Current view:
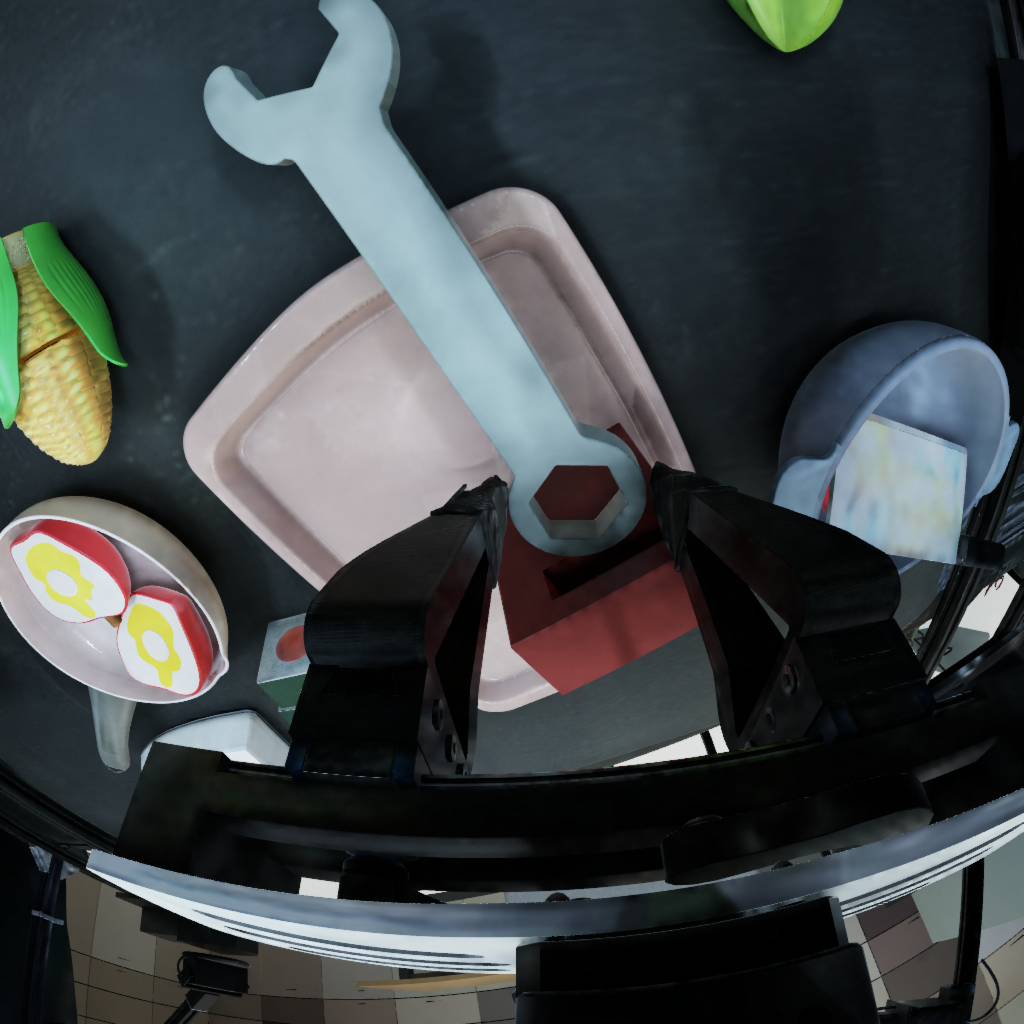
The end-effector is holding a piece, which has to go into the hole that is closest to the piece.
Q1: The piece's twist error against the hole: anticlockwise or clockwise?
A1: The twist error is clockwise.
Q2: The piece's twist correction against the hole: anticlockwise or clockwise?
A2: The twist correction is anticlockwise.
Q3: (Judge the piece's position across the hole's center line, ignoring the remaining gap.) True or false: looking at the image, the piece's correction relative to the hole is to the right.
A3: False
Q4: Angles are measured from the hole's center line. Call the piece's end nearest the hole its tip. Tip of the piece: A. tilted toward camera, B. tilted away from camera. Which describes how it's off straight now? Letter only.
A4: A
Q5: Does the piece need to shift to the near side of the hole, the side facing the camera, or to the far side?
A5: near
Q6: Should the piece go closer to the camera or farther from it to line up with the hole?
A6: Closer
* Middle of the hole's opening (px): (602, 554)
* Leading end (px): (605, 539)
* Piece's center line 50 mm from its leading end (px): (520, 402)
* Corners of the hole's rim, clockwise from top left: (542, 570), (650, 510), (666, 537), (551, 600)
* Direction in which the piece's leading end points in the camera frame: [0.51, 0.71, 0.49]
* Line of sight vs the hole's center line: 46 deg
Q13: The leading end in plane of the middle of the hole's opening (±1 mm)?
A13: Yes
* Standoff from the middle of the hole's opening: 0.7 mm
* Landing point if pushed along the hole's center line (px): (605, 541)
